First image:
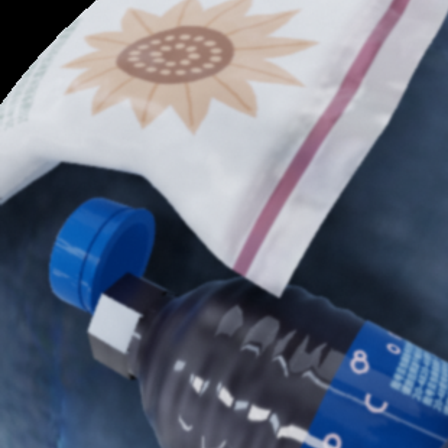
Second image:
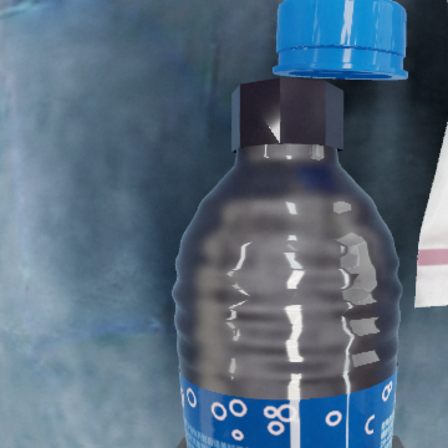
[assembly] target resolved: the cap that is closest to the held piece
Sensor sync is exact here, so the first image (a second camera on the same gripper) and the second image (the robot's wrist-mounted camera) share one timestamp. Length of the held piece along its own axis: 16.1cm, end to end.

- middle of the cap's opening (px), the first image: (124, 265)
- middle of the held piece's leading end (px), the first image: (118, 316)
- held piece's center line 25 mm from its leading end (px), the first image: (183, 351)
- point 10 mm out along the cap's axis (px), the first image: (151, 276)
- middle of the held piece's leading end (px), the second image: (287, 91)
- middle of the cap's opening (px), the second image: (340, 74)
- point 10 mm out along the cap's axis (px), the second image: (339, 113)
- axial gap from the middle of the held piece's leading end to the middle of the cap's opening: 5 mm
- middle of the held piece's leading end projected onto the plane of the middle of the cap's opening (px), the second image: (287, 72)
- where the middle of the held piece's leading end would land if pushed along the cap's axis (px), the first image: (106, 311)
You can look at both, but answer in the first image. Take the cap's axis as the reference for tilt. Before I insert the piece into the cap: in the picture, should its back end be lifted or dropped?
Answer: Lifted
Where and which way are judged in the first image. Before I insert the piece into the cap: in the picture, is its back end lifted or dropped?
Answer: Dropped
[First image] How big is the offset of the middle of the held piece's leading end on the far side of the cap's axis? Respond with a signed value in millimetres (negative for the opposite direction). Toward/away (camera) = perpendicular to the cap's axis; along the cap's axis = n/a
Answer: 1
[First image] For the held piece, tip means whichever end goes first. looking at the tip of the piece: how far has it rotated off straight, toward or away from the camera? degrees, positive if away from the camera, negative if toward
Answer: +10°
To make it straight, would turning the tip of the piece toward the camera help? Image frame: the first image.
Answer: Yes
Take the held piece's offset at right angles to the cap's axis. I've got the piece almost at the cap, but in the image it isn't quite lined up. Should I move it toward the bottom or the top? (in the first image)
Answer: top
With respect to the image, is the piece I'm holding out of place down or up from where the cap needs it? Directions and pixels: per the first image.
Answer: down
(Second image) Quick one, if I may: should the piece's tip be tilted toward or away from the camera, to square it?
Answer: Toward
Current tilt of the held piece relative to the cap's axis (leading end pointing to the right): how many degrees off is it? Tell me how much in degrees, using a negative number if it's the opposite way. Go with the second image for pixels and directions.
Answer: -1
